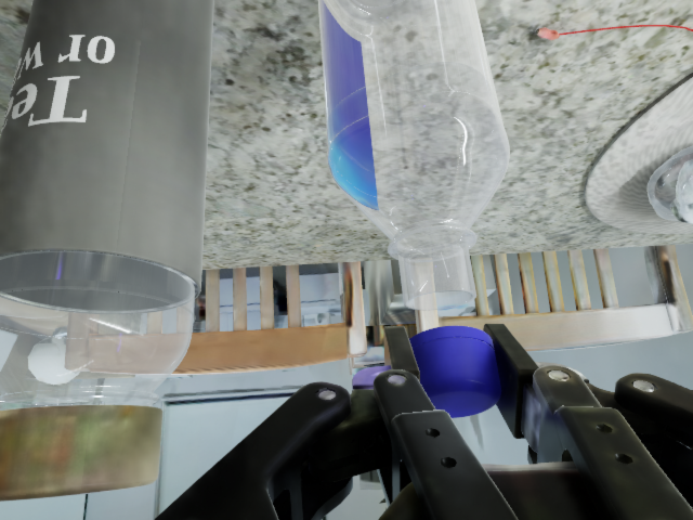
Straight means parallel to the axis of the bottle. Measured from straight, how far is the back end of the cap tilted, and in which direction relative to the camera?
17°, toward the camera
